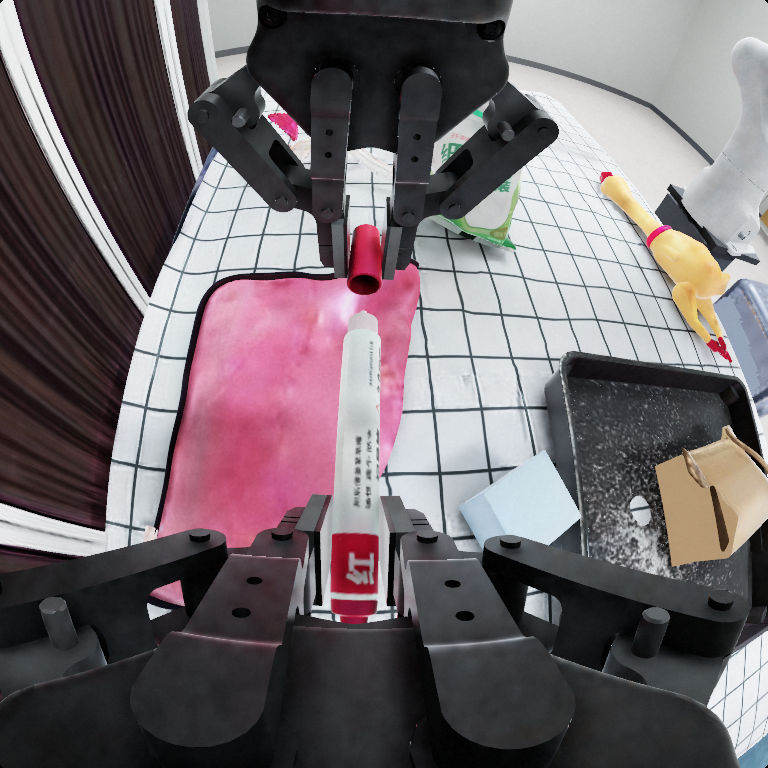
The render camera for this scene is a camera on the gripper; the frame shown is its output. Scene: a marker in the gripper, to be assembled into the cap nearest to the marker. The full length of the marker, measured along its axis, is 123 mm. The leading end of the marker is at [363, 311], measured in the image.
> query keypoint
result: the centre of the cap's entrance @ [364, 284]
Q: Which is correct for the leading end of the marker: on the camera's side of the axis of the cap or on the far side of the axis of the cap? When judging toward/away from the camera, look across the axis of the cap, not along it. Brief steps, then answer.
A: Leading end at [363, 311], cap at [364, 284]
Gap along the axis ≈ 16.6 mm
Pushed straight in, it lands at [364, 282]
Its miss has a component of 2.4 px towards the camera
Scale that way ≈ 1.4 px/mm
Offset = 2.4 / 1.4 = 1.7 mm
Answer: camera's side
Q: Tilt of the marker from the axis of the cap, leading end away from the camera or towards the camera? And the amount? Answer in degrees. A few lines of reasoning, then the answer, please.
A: Leading end at [363, 311]
50 mm back along its center line: [359, 416]
If it were straight, that would be at [360, 421]
The difference has a component of 3.6 px towards the camera
At about 0.93 px/mm, that's 3.6 / 0.93 = 3.9 mm
Its tail end leans asin(3.9 / 50) = 4° that way, so its leading end points away from the camera
Answer: away, 4 deg
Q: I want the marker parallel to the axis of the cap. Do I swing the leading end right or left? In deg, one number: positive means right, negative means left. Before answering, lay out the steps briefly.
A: Leading end at [363, 311]
50 mm back along its center line: [359, 416]
If it were straight, that would be at [360, 421]
The difference has a component of 1.9 px left
At about 2.73 px/mm, that's 1.9 / 2.73 = 0.7 mm
Its tail end leans asin(0.7 / 50) = 1° that way, so its leading end points right
Answer: -1
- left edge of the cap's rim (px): [349, 284]
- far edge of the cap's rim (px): [364, 294]
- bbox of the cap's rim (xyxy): [349, 275, 379, 294]
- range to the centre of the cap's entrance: 17.4 cm
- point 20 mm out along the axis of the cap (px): [363, 320]
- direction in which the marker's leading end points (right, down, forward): [0.00, -0.87, 0.50]
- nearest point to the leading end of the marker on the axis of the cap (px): [363, 313]
